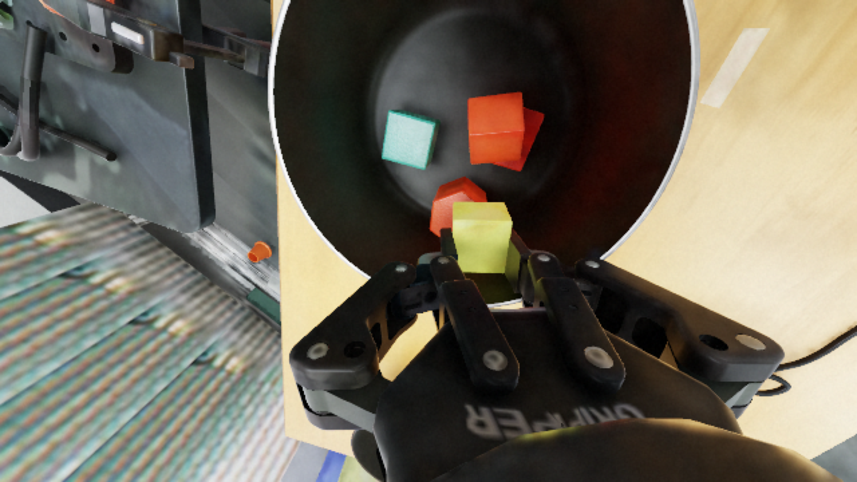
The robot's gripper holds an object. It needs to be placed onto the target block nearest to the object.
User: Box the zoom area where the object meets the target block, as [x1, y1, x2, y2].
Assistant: [400, 120, 560, 280]
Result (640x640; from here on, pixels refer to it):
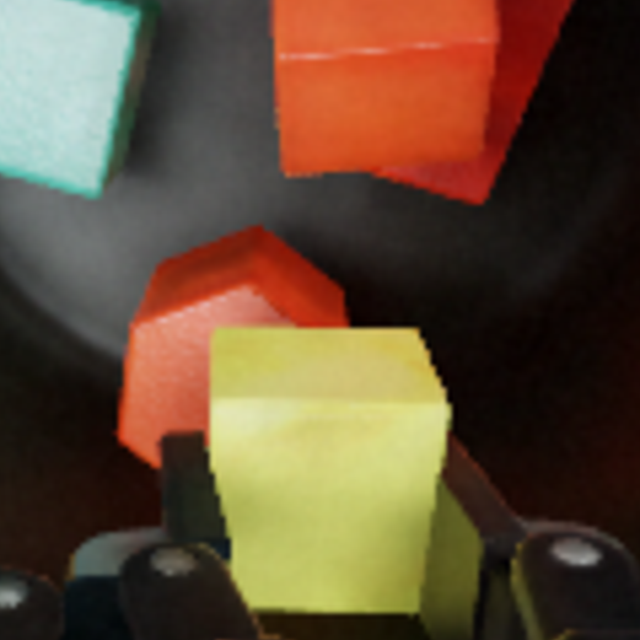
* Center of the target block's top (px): [229, 401]
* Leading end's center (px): [307, 423]
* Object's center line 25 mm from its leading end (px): [319, 503]
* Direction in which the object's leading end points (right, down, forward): [0.08, -0.49, 0.87]
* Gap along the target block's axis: 0.0129 m
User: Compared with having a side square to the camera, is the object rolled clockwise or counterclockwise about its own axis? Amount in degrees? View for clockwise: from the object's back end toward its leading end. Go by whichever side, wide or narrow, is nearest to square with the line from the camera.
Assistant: Clockwise, 12°
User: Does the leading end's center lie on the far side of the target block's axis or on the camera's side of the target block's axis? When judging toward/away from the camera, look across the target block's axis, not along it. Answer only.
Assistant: Camera's side
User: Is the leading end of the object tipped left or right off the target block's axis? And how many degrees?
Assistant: Left, 4°
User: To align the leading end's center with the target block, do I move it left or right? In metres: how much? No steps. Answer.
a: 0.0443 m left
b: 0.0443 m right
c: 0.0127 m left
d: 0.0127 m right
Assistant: c
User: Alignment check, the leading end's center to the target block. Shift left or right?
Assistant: Left
